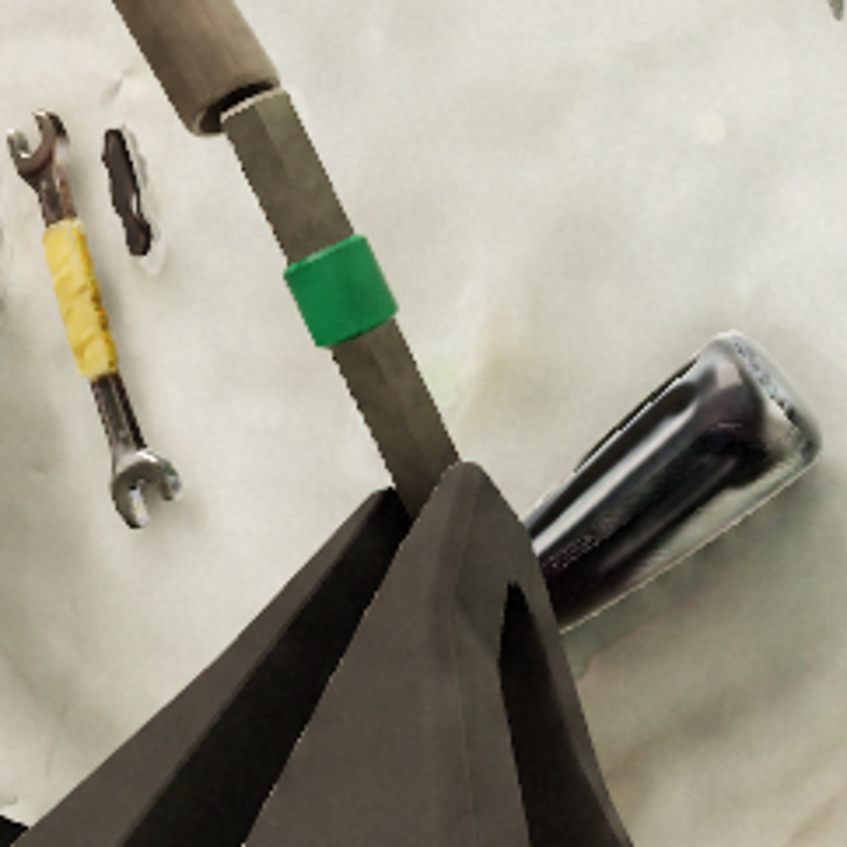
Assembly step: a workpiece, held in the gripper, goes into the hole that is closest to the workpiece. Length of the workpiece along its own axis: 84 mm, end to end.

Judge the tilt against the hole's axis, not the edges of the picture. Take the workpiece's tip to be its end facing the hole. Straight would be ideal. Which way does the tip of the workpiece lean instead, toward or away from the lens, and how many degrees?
Toward the lens, 14.0°
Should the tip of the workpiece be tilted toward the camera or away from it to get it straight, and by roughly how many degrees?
Away from the camera, 14.0°
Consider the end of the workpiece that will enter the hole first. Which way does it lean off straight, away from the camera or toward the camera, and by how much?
Toward the camera, 14.0°
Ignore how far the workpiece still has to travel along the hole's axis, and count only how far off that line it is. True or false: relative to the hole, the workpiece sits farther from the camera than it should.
False
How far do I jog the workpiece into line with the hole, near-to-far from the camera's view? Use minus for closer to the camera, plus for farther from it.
+2.0 mm
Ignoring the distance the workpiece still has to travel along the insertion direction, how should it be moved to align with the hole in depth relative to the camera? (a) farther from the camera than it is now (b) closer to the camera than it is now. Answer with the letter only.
a
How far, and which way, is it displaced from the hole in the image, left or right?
1.6 mm right
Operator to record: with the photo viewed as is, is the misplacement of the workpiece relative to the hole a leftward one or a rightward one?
Rightward
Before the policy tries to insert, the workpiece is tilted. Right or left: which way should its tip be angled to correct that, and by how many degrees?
Left, 5.1 degrees
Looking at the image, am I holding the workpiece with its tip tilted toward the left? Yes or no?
No
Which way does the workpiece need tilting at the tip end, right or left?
Left
